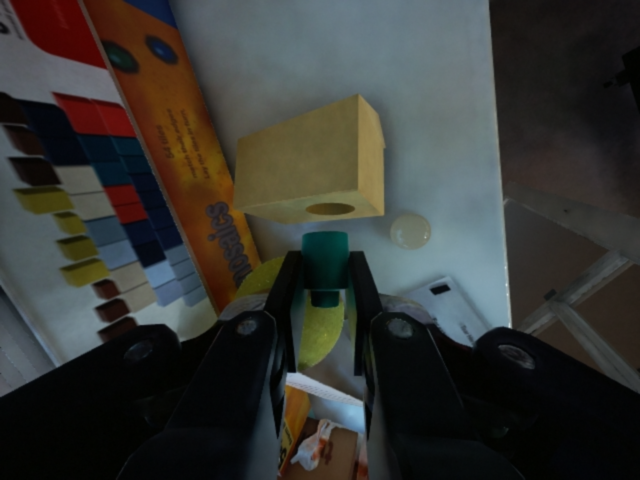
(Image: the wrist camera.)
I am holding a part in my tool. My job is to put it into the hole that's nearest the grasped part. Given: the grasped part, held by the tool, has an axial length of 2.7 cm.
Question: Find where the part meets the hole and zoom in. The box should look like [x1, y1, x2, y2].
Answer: [250, 160, 410, 320]
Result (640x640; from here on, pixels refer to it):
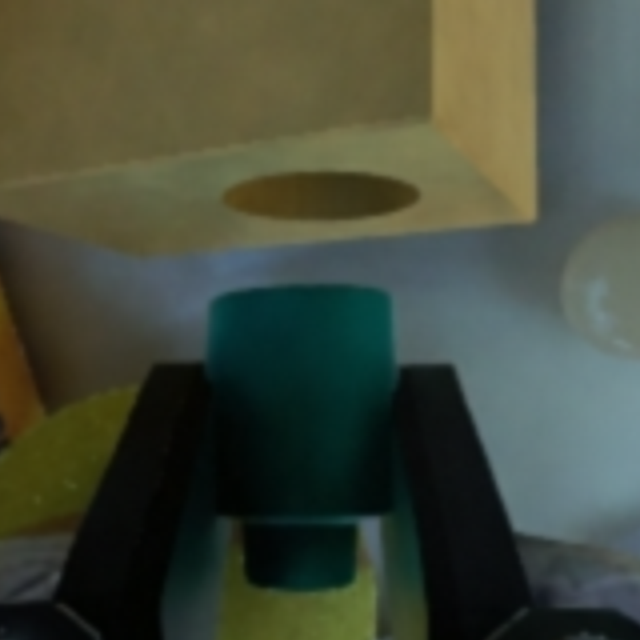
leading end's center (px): [299, 296]
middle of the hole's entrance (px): [319, 198]
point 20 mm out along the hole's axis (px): [315, 397]
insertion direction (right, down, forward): [0.02, -0.99, 0.12]
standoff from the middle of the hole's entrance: 10.3 mm
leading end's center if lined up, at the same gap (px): [317, 299]
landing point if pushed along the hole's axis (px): [301, 193]

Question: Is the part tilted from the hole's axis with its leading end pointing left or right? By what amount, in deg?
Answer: 1.2° left

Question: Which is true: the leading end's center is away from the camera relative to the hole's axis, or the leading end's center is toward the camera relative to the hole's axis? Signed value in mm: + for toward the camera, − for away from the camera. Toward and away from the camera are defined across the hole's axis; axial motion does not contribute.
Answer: +1.8
